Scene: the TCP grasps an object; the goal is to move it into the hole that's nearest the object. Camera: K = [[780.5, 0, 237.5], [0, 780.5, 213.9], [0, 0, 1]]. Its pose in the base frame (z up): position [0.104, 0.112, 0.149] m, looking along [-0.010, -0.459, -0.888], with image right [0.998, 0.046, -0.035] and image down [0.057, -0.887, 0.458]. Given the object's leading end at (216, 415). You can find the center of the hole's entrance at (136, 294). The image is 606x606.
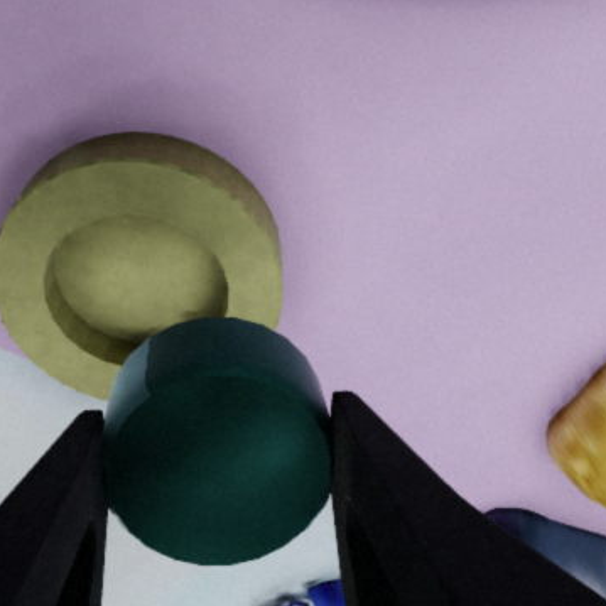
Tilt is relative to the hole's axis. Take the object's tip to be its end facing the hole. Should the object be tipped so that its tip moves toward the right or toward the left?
Its tip should move toward the right.
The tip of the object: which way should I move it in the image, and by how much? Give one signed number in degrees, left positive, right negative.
-3°
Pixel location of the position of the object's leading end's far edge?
(198, 505)
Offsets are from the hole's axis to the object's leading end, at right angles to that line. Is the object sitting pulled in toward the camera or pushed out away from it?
Pulled in toward the camera, 6.0 mm.
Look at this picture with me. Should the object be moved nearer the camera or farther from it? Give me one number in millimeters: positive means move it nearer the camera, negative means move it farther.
-6.0 mm
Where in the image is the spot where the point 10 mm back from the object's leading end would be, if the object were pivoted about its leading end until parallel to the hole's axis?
(212, 462)
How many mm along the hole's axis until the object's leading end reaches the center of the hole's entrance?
38.1 mm
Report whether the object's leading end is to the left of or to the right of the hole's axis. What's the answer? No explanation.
Right
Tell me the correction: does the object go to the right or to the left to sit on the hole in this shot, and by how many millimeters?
To the left, 17.8 millimeters
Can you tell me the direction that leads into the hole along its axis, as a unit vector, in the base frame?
[0.00, 0.00, -1.00]
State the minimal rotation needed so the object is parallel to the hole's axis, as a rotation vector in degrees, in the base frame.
[9, -5, 0]
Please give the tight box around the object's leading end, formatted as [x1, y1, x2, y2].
[107, 317, 323, 505]
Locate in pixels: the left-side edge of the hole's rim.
(43, 277)
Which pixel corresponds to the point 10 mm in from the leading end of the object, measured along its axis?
(218, 453)
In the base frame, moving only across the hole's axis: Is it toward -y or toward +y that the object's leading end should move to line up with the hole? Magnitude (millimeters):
-y, 3.5 mm
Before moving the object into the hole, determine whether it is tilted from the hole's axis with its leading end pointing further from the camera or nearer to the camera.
Further
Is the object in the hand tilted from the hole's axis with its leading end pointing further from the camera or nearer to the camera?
Further
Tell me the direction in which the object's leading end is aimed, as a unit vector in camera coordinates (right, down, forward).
[-0.05, -0.31, 0.95]
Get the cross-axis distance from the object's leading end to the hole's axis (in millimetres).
18.8 mm
